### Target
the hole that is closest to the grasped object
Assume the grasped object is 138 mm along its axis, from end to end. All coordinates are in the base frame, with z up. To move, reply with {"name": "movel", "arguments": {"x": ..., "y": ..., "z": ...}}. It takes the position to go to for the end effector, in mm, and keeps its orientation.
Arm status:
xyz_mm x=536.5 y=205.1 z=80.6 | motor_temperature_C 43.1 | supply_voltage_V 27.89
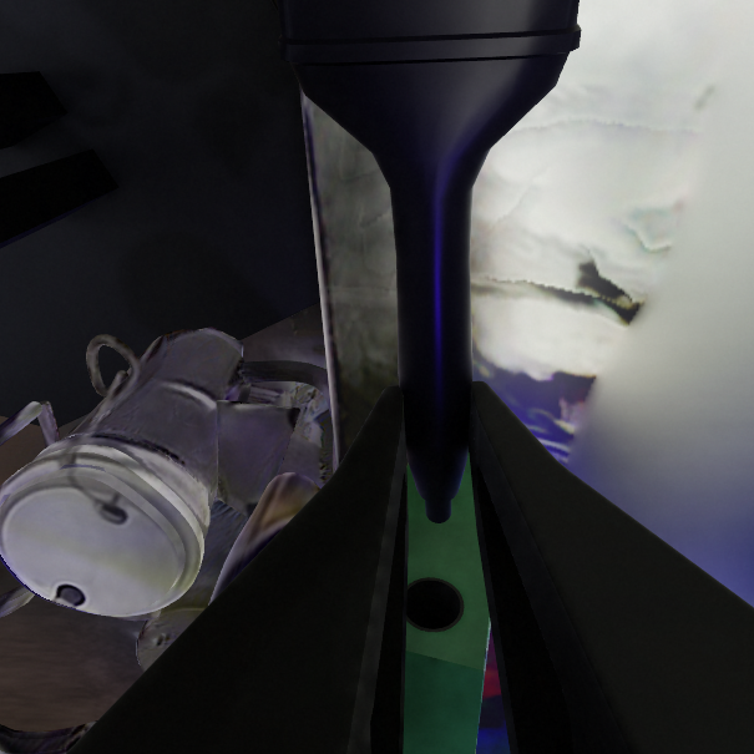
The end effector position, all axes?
x=536.5 y=205.1 z=80.6

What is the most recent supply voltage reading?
27.89 V
